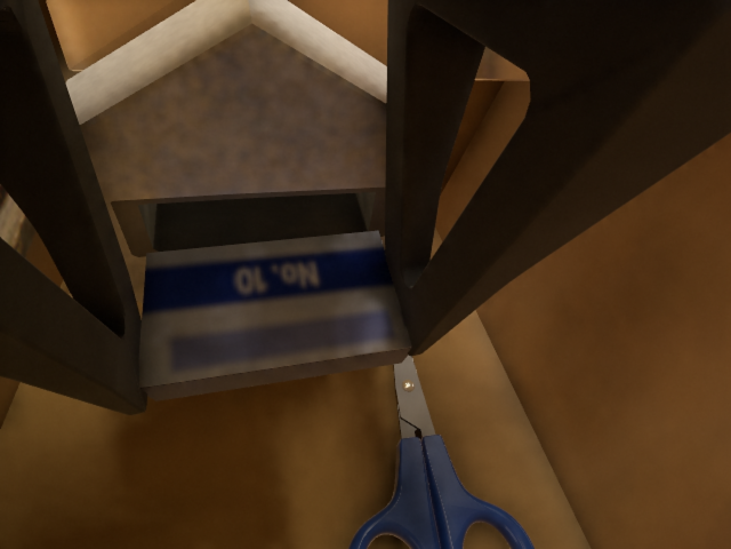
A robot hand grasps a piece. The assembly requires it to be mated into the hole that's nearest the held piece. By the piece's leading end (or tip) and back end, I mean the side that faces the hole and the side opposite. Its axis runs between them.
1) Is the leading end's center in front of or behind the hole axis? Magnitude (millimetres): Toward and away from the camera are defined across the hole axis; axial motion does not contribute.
2.2 mm behind
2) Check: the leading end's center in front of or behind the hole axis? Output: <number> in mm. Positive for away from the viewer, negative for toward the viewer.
2.2
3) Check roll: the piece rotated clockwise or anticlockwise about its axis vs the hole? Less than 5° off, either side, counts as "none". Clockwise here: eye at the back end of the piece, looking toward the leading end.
none
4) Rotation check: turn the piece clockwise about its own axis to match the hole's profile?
Yes
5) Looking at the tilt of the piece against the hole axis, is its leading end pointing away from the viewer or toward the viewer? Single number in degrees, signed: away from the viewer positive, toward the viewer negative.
-14
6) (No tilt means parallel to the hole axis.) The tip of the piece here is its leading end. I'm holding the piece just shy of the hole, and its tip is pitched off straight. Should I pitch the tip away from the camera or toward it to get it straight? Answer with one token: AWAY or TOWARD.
AWAY
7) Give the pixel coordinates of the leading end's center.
(269, 254)
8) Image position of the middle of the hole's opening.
(265, 221)
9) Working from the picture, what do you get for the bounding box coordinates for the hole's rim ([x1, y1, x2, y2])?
[137, 190, 376, 251]
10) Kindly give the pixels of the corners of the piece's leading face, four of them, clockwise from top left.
(144, 251), (379, 229), (370, 256), (161, 278)
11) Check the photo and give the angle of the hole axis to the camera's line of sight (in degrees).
44
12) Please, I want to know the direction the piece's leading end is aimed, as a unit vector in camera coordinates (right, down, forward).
[-0.19, -0.90, 0.40]
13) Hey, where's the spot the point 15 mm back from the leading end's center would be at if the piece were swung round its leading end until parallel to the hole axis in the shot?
(276, 308)
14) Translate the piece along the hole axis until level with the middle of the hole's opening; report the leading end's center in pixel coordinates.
(266, 227)
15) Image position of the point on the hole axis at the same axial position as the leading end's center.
(269, 247)
